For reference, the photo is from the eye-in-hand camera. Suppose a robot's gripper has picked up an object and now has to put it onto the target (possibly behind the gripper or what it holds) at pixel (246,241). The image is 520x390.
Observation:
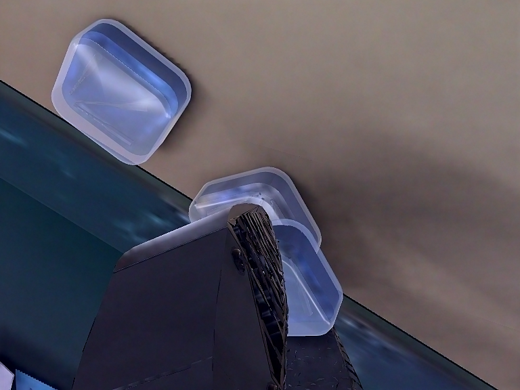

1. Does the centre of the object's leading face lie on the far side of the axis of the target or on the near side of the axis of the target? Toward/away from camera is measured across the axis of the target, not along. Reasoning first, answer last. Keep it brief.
Leading end at (278, 263), target at (246, 241)
Gap along the axis ≈ 5.9 mm
Pushed straight on, it lands at (284, 250)
Its miss has a component of 9.3 px to the near side
Scale that way ≈ 2.04 px/mm
Offset = 9.3 / 2.04 = 4.6 mm
Final answer: near side

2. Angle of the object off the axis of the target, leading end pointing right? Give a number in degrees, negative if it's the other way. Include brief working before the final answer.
Leading end at (278, 263)
10 mm back along its center line: (266, 287)
If it were straight, that would be at (266, 287)
The difference has a component of 0.2 px left
At about 3.41 px/mm, that's 0.2 / 3.41 = 0.1 mm
Its rear end leans asin(0.1 / 10) = 1° that way, so its leading end points right
Final answer: 1

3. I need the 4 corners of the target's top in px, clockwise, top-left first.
(178, 209), (265, 189), (316, 274), (231, 283)

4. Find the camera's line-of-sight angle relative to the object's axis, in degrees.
51
